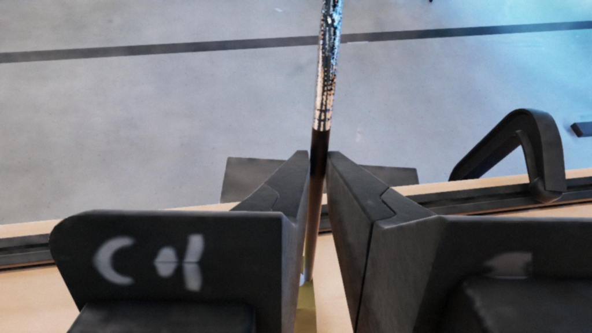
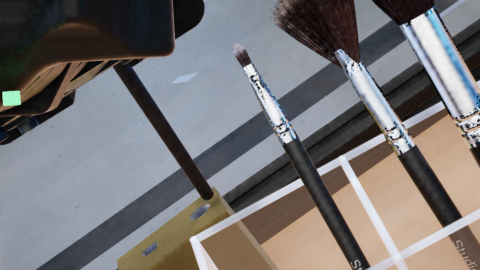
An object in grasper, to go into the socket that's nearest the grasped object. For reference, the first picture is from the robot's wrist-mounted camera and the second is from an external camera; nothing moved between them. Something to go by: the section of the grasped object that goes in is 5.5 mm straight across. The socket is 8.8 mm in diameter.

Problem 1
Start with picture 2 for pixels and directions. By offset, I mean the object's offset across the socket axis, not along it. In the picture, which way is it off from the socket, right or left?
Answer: right
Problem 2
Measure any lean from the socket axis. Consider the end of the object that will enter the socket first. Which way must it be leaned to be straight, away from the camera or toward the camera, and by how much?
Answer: Toward the camera, 2°
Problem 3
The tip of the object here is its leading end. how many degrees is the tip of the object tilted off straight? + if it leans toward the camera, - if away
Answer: -2°
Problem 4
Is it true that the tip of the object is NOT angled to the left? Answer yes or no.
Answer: no
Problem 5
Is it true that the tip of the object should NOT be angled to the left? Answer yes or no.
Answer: yes
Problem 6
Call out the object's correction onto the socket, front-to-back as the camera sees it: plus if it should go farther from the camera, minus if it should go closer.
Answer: +2 mm
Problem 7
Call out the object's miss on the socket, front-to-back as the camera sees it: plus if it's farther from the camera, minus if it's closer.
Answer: -2 mm
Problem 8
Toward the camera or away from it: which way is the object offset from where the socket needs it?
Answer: Toward
